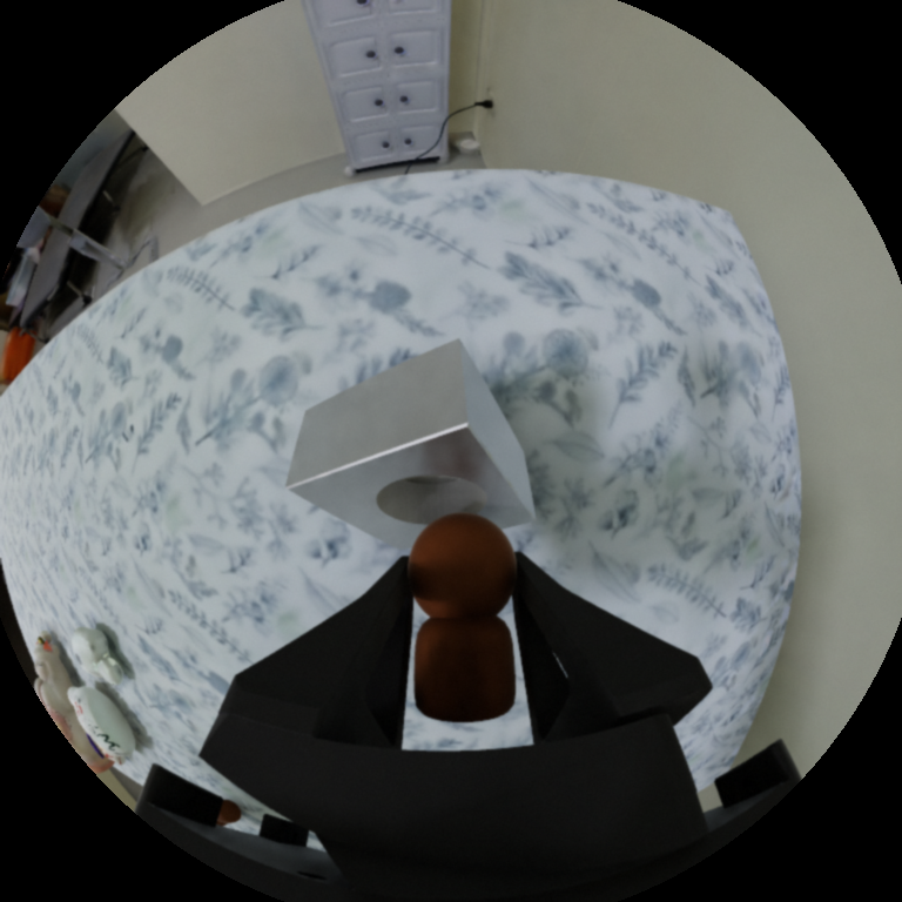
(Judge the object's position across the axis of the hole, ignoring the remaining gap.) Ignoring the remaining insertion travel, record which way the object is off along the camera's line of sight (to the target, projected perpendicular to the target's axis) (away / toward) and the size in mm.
Away, 7 mm
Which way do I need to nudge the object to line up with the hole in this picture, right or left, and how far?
Left, 10 mm
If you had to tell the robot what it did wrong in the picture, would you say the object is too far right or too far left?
I'd say it's too far right.
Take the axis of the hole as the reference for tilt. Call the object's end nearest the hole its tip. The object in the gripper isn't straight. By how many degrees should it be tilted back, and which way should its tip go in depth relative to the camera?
8°, tip away from the camera
